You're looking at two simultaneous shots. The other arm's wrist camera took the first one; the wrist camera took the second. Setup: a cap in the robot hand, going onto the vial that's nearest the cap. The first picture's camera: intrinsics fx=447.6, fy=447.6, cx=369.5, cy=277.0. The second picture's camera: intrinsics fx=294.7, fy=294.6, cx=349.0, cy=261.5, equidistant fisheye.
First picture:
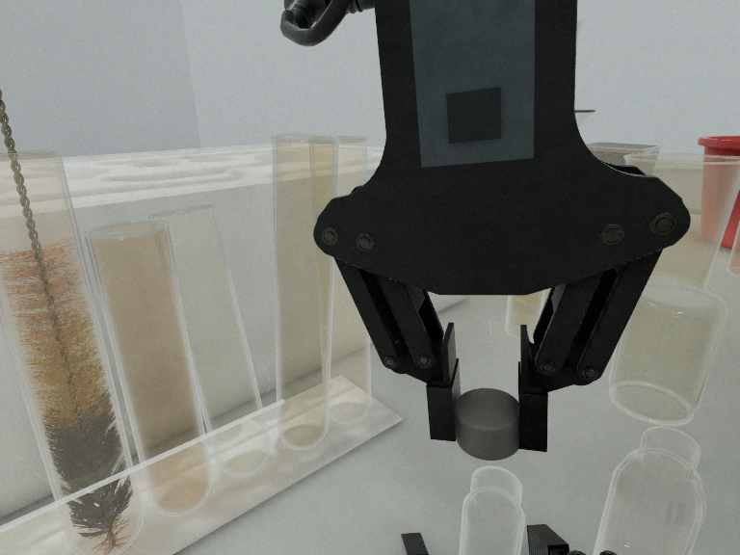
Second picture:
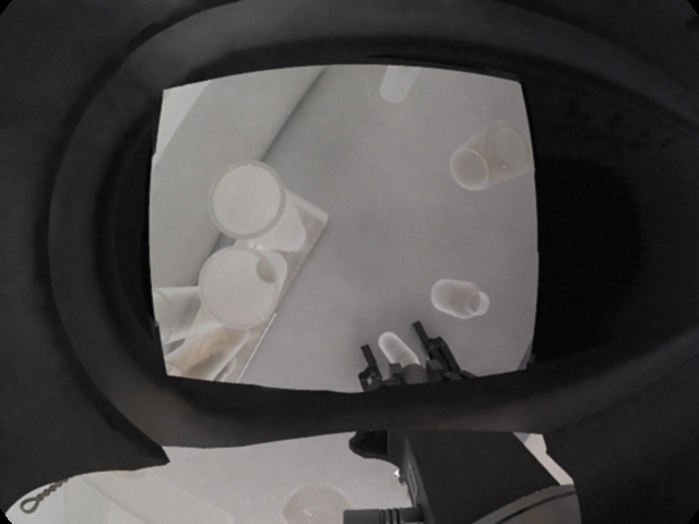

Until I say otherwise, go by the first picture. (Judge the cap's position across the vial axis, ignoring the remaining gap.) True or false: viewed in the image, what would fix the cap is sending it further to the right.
True
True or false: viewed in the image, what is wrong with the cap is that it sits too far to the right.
False
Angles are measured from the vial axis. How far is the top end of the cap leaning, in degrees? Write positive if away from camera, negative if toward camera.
-3°
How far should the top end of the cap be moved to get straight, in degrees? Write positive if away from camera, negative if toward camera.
+3°
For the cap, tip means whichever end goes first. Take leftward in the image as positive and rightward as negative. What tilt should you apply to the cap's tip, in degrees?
5°
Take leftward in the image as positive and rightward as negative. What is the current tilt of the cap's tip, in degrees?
-5°
